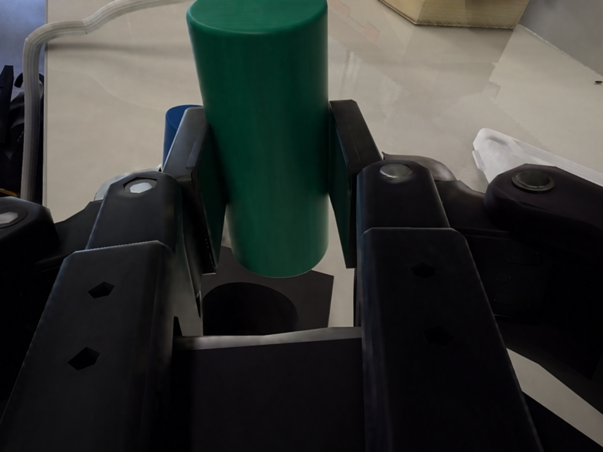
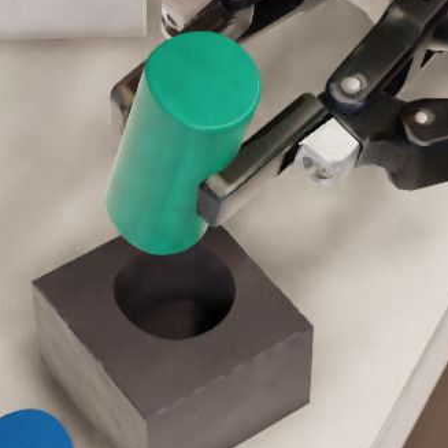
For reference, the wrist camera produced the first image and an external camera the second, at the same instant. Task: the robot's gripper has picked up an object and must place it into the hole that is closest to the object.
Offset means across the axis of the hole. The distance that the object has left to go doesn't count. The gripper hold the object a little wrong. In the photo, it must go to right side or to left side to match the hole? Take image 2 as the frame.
Right side
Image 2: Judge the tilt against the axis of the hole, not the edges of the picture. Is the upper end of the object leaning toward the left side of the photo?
No
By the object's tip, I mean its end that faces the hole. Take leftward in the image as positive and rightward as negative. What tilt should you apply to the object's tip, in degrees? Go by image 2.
-11°
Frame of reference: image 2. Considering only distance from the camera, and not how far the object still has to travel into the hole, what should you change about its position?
Move it closer to the camera
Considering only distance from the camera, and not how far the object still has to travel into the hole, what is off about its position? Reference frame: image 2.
It is too far from the camera
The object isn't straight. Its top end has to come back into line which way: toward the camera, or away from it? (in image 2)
away
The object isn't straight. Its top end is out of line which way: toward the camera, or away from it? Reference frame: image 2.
toward
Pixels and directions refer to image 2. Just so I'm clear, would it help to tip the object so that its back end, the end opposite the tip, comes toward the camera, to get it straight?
No
